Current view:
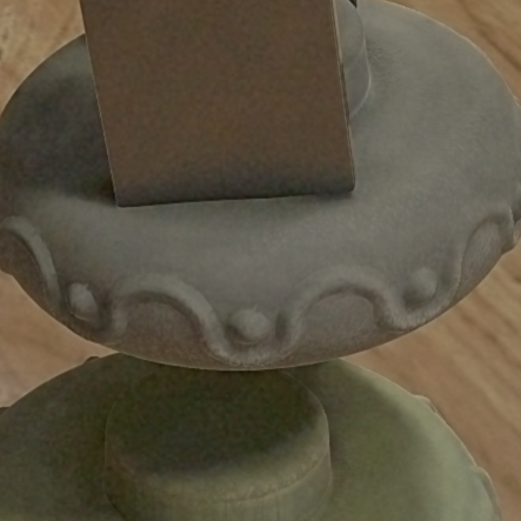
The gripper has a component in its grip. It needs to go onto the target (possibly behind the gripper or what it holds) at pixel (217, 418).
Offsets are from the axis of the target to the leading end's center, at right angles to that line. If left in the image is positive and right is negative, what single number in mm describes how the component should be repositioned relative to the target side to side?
+4.9 mm
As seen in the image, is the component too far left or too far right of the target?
Too far right
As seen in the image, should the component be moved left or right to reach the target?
Left
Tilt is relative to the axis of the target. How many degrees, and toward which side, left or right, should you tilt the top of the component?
4 degrees, right
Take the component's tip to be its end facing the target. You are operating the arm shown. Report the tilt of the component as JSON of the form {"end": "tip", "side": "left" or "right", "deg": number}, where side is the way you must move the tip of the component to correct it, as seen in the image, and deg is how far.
{"end": "tip", "side": "left", "deg": 4}
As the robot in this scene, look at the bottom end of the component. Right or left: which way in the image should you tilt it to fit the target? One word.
left
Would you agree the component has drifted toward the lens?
No
